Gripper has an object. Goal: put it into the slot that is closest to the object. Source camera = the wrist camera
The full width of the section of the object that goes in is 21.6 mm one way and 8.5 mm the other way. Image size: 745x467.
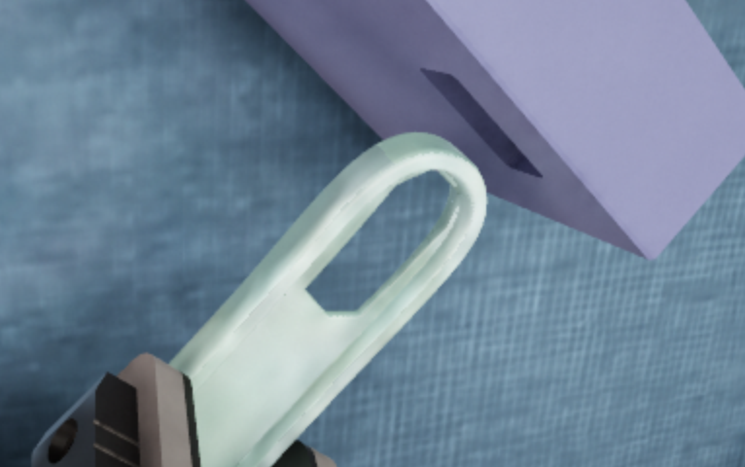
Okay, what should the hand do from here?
Tilt the object's tail end 2 deg to the right and 13 deg nearer to the camera, pivoting on its leading end. Then guide it straight in.
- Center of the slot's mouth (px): [482, 124]
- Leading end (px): [461, 151]
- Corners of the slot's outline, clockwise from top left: [416, 66], [454, 75], [547, 180], [506, 166]
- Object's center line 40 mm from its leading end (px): [270, 362]
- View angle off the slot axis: 76 deg
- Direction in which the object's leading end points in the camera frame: [0.62, -0.72, -0.31]
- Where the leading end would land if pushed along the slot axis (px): [483, 125]
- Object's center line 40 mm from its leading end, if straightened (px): [272, 378]
